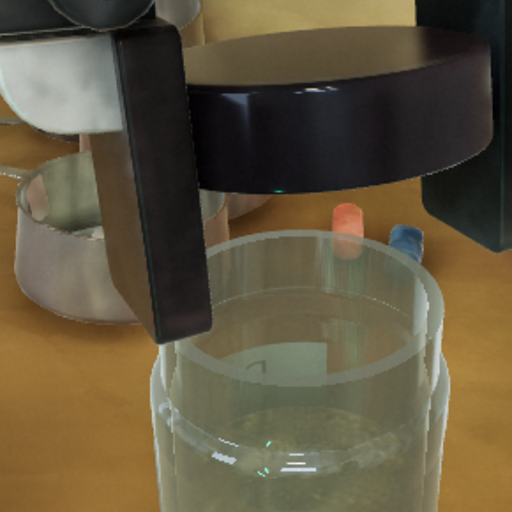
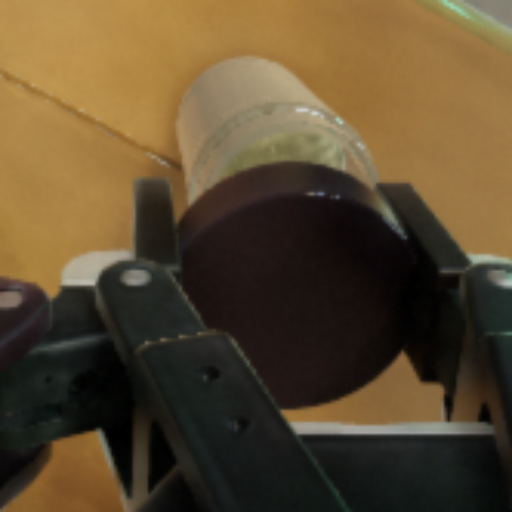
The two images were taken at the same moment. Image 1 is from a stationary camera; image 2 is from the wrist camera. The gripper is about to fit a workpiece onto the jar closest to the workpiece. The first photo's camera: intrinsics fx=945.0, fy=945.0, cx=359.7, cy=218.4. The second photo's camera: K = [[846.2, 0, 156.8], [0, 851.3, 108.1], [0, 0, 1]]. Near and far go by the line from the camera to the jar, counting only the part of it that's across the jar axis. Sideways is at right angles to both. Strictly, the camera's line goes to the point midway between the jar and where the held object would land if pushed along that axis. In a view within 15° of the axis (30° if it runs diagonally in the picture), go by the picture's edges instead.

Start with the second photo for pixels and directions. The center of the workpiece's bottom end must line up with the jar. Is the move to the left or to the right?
Right
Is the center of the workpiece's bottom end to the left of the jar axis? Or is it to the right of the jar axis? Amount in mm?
6.5 mm left
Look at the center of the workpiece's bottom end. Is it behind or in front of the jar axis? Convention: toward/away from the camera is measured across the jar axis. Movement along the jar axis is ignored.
Behind
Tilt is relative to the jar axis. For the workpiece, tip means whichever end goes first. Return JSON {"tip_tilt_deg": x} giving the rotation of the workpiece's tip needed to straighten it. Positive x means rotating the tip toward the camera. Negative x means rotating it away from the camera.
{"tip_tilt_deg": -10}
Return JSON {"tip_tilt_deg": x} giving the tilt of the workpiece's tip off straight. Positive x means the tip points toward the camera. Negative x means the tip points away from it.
{"tip_tilt_deg": 10}
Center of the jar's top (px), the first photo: [301, 297]
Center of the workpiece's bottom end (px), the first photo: [323, 143]
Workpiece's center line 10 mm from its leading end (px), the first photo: [316, 67]
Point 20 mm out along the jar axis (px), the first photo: [301, 162]
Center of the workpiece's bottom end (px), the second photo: [283, 269]
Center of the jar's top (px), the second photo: [293, 213]
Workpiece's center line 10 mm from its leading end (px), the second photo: [292, 301]
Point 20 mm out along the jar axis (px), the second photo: [312, 248]
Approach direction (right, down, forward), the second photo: [-0.02, -0.19, 0.98]
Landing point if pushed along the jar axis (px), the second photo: [267, 232]
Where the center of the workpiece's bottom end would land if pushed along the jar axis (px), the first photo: [321, 274]
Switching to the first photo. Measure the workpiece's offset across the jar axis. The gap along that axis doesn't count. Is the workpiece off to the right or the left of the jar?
It's off to the right.
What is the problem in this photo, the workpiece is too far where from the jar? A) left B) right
B
